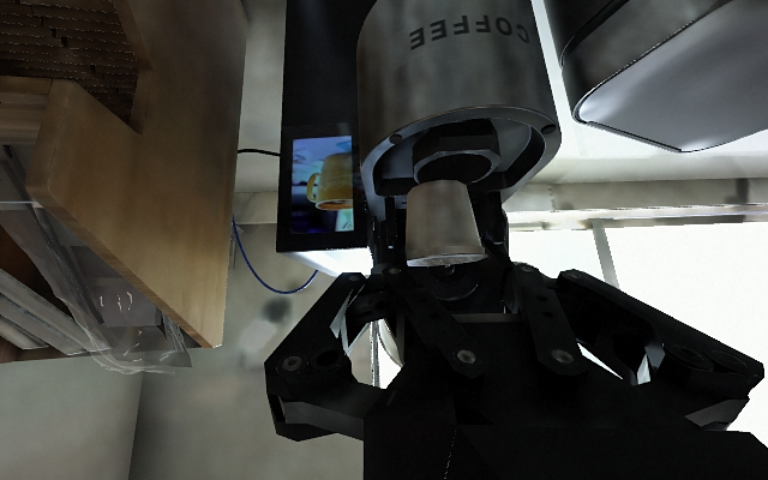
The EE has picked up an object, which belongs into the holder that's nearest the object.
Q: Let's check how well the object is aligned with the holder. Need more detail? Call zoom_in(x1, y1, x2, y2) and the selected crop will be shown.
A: zoom_in(350, 140, 540, 330)
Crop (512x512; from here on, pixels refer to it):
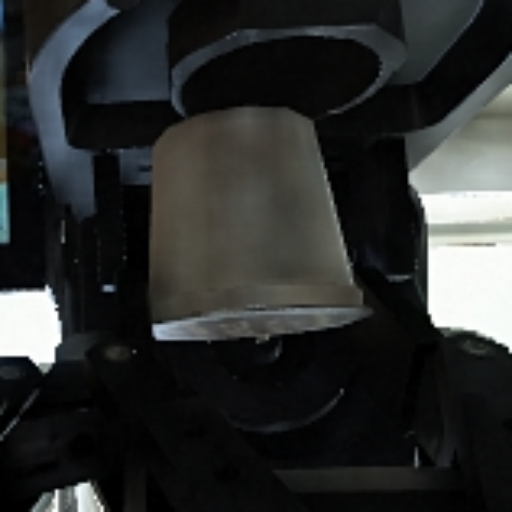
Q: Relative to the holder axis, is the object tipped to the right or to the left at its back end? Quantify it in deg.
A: 0 degrees
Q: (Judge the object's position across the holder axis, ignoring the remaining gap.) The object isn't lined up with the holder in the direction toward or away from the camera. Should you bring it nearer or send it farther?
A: Farther
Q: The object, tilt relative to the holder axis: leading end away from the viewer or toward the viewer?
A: Toward
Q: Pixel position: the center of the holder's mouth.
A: [277, 85]
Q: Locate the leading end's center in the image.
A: [232, 137]
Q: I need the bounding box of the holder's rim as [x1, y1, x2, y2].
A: [180, 33, 380, 125]
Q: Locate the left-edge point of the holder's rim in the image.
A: [181, 102]
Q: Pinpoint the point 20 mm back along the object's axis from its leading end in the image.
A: [241, 220]
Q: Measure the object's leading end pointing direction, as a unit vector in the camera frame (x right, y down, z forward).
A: [-0.06, -0.98, 0.20]
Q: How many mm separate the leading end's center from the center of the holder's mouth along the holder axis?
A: 12.7 mm
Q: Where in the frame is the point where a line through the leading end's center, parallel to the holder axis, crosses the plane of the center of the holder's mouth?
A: [226, 87]
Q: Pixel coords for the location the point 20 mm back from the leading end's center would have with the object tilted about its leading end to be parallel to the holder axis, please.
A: [241, 219]
